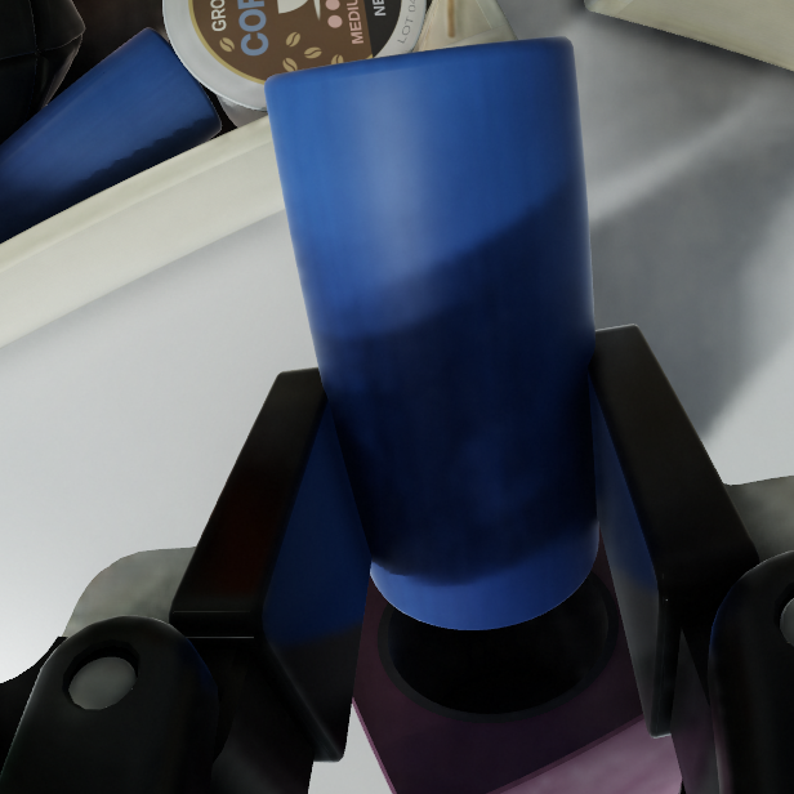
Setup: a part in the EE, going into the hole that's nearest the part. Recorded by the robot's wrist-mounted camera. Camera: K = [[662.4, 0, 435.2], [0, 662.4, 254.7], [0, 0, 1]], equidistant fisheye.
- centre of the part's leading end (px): (483, 547)
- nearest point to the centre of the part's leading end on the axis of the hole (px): (488, 558)
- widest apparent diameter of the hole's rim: 221 px
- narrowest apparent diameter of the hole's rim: 161 px

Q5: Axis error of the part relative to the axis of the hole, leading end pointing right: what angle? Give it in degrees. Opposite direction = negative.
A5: 0

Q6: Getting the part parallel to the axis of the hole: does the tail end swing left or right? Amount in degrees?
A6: 0°
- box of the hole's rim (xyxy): [388, 551, 607, 713]
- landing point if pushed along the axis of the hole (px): (491, 613)

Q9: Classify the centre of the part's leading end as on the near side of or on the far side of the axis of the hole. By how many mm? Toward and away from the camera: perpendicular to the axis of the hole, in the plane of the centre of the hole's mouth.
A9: 2.2 mm to the far side
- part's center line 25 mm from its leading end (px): (461, 381)
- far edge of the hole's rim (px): (487, 552)

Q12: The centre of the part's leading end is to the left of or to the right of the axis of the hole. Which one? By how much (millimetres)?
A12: 0.5 mm left

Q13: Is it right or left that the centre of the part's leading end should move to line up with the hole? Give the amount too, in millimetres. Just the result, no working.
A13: 0.5 mm right

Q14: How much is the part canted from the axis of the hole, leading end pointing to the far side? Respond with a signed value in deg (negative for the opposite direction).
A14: 0

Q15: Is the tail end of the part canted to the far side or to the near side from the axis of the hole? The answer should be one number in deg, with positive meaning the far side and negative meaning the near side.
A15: 0
